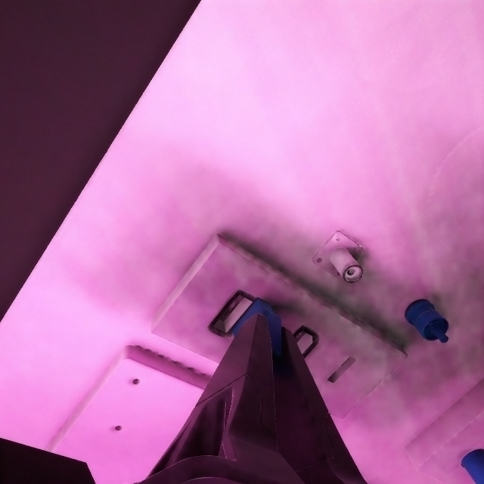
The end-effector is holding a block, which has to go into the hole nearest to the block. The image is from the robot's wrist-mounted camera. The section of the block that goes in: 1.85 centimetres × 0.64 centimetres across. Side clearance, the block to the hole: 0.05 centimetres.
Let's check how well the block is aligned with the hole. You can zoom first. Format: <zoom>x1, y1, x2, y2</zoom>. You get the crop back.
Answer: <zoom>190, 240, 310, 360</zoom>
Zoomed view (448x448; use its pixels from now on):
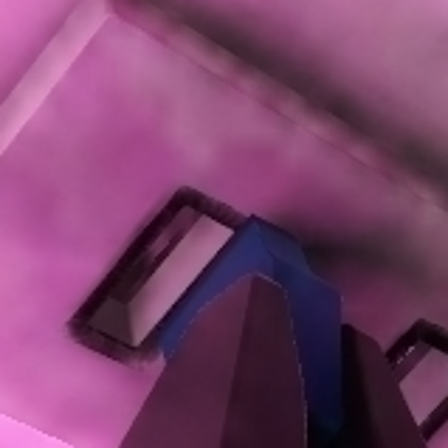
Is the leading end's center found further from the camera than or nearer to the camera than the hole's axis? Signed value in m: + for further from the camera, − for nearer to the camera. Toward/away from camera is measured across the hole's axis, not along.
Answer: +0.0022
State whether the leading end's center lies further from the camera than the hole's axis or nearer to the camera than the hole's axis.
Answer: Further
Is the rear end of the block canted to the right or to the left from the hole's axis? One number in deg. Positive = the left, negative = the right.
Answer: -1
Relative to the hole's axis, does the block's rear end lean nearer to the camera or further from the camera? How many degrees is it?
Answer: Nearer, 1 degree
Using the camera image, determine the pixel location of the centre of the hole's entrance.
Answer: x=160, y=280
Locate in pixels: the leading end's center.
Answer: x=226, y=284
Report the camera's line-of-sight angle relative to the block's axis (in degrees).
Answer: 37 degrees
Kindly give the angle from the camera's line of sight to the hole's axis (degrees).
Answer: 38 degrees
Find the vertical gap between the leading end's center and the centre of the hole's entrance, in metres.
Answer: 0.0012 m
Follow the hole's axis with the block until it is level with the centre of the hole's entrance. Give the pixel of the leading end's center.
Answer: x=224, y=278
